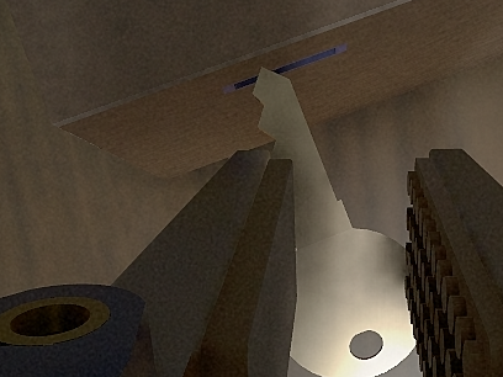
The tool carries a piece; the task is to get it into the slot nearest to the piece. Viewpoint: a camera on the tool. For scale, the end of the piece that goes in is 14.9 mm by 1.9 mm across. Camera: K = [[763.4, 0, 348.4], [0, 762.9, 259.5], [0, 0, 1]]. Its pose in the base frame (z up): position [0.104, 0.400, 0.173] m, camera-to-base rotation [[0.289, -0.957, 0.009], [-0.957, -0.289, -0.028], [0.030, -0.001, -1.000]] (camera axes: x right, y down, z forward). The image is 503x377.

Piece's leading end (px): (263, 67)
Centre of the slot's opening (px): (285, 68)
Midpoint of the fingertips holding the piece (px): (349, 235)
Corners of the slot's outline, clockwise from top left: (233, 84), (335, 47), (335, 53), (235, 89)
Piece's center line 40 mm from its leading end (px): (362, 337)
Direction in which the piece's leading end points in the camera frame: [-0.34, -0.94, -0.02]
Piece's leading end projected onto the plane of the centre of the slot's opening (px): (260, 59)

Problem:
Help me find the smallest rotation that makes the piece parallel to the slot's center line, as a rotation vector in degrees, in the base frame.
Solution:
[0, 0, 0]

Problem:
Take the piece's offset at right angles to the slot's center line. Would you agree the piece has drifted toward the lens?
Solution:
Yes

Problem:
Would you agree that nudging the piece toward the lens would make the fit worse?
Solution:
Yes

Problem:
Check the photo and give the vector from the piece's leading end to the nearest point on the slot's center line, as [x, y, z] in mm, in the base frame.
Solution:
[1.9, -2.5, -9.6]

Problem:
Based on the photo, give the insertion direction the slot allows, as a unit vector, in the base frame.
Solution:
[0.80, 0.60, 0.00]
